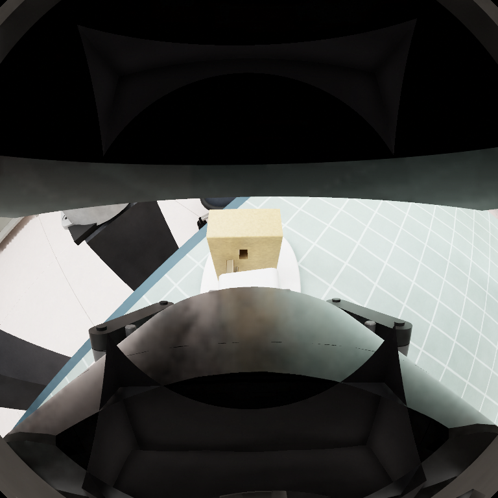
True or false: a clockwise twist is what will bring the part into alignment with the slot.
True
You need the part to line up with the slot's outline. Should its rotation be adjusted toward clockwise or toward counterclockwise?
It should be adjusted toward clockwise.
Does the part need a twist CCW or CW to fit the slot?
It needs a 13° twist CW.
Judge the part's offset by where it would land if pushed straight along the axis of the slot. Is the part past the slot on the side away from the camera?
Yes
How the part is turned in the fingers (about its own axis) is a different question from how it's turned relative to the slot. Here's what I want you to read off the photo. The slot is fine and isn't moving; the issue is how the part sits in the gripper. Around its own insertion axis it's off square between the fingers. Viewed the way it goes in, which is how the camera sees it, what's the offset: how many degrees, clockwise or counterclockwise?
13 degrees counterclockwise
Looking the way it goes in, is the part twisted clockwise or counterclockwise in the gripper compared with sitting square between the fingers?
It's twisted counterclockwise in the gripper.
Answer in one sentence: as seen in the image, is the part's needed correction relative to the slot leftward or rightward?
Its needed correction is rightward.
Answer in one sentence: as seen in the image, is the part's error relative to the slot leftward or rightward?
Its error is leftward.
